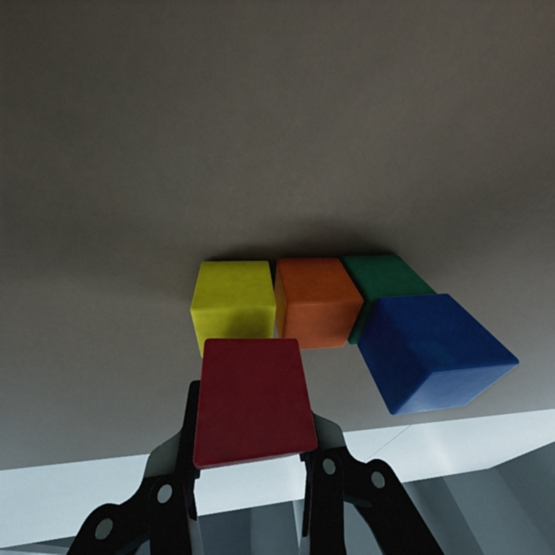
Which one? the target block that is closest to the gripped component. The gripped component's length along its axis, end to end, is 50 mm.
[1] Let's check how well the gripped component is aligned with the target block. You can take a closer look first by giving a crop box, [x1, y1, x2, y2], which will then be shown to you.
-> [140, 290, 360, 510]
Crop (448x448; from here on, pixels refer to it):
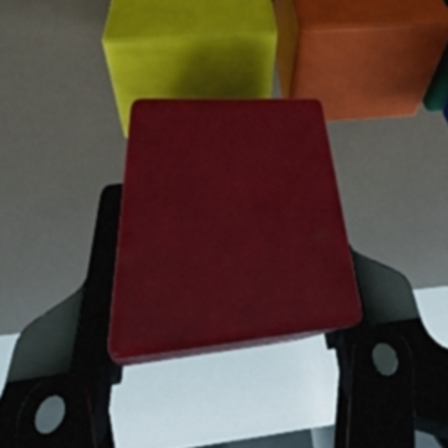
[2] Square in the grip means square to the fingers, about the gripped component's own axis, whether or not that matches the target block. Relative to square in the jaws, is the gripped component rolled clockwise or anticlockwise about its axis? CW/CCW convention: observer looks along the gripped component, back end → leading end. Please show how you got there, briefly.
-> Across its leading end, its midline runs from (130, 135) to (297, 132)
Square in the fingers, that would run from (132, 141) to (300, 126)
So it's rolled about 10° clockwise
Final answer: Clockwise
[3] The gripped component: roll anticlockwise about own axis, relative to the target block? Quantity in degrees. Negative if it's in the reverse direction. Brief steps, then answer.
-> Across its leading end, its midline runs from (130, 135) to (297, 132)
Matched to the target block, that would run from (131, 140) to (300, 127)
So it's rolled about 9° clockwise
Final answer: -9
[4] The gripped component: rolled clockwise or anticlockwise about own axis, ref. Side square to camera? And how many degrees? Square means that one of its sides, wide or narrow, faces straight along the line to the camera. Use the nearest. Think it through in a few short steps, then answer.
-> Across its leading end, its midline runs from (130, 135) to (297, 132)
Square to the camera, that would run from (131, 141) to (300, 127)
So it's rolled about 9° clockwise
Final answer: Clockwise, 9°
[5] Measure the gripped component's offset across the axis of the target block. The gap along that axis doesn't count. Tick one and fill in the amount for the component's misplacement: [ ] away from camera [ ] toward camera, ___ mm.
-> Away from camera, 1.8 mm
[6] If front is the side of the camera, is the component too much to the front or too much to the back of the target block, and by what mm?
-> Too much to the back, 1.8 mm.
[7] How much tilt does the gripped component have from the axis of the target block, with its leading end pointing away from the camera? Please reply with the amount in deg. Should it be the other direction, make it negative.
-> -11
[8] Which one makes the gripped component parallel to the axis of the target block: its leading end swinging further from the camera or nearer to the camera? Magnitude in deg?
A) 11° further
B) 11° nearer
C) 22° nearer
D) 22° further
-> A
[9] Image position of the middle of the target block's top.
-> (195, 92)
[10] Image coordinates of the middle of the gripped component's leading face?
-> (218, 133)
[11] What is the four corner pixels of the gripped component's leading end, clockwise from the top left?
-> (131, 95), (322, 95), (278, 160), (130, 166)
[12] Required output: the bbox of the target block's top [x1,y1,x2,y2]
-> [100, 34, 278, 142]
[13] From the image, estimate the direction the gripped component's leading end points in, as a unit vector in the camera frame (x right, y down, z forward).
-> [-0.12, -0.76, 0.64]
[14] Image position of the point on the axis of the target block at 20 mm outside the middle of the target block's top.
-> (194, 150)
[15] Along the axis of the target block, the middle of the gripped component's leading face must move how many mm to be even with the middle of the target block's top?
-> 14.1 mm
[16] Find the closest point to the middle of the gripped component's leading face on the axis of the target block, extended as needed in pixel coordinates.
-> (194, 131)
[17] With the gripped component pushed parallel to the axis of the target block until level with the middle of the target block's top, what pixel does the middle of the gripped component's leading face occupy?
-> (217, 94)
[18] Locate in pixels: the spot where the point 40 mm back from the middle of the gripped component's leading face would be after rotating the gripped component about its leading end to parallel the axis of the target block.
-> (222, 288)
